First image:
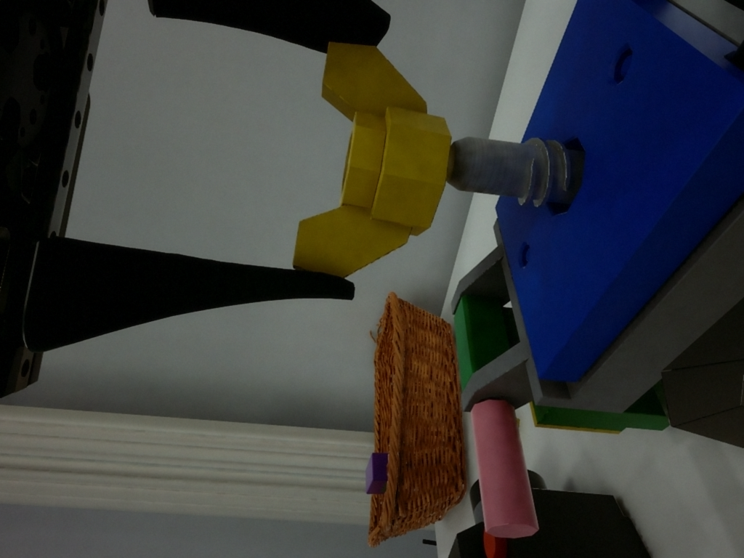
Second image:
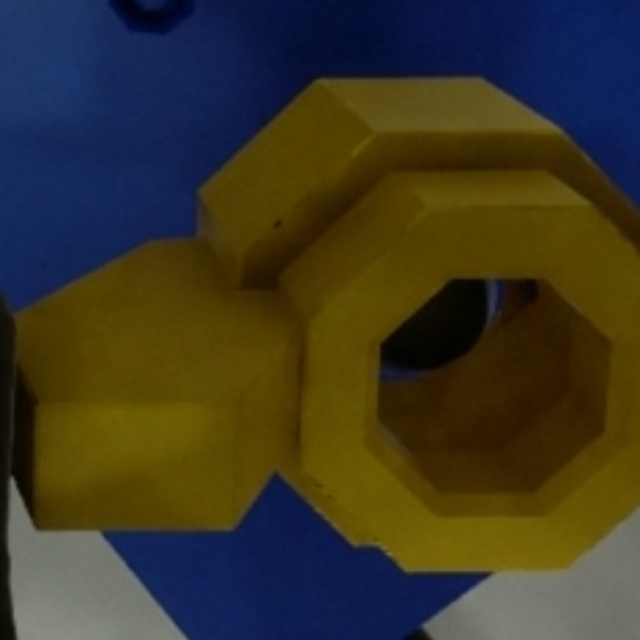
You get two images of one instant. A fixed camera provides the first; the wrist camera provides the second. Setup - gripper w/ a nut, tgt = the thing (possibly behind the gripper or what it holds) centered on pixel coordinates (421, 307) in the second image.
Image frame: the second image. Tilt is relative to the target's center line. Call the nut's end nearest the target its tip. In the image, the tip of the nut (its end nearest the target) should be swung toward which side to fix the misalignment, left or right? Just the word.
right
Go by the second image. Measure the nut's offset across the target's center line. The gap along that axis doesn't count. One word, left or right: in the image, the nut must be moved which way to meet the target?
right
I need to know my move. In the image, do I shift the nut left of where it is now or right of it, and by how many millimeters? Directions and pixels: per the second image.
Right of it, 4.3 mm
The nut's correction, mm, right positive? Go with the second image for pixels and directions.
4.3 mm
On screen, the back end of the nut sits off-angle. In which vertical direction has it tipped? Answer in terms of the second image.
Down
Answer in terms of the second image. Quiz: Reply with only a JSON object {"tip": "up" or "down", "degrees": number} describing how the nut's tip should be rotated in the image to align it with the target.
{"tip": "down", "degrees": 5}
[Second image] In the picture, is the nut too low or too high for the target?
It's too high in the picture.
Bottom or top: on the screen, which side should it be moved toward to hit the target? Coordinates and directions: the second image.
bottom
